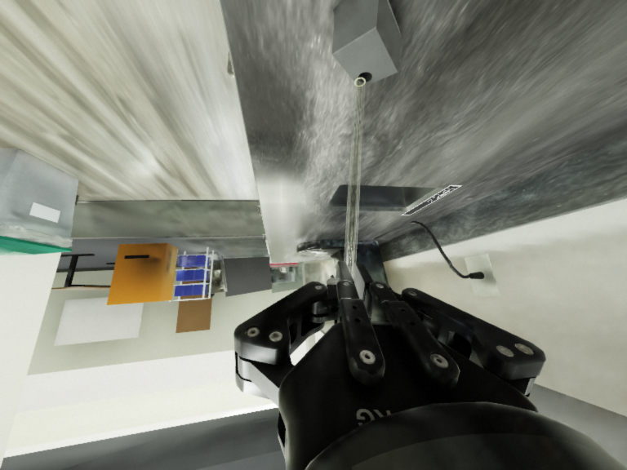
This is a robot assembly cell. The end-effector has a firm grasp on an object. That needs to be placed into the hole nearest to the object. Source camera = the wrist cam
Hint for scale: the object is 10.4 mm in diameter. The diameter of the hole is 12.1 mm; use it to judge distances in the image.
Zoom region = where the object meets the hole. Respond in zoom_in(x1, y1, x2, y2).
zoom_in(320, 40, 420, 140)
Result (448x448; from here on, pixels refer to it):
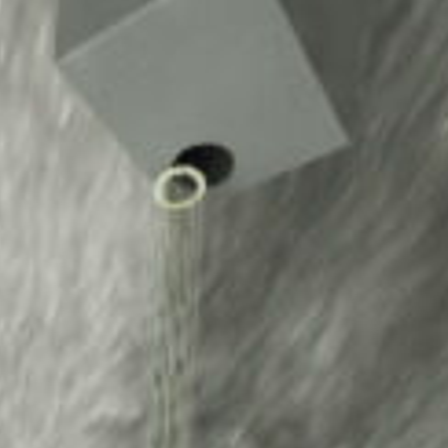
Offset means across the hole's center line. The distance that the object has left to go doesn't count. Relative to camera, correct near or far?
Near
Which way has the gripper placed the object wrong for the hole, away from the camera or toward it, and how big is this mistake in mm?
Away from the camera, 4 mm.
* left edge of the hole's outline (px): (170, 169)
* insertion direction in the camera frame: [0.06, -1.00, -0.07]
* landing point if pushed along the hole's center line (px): (179, 183)
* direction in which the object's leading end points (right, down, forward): [0.06, -1.00, 0.05]
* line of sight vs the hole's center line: 55 degrees
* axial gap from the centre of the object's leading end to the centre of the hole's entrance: 1 mm
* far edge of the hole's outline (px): (200, 189)
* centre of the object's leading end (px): (179, 187)
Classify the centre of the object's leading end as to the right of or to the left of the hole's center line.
left
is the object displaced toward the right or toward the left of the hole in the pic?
toward the left
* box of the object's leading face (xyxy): [152, 165, 205, 208]
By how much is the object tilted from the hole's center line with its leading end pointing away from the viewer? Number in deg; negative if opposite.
7
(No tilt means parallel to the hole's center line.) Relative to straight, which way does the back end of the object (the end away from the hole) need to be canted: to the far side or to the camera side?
Far side
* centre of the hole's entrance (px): (202, 167)
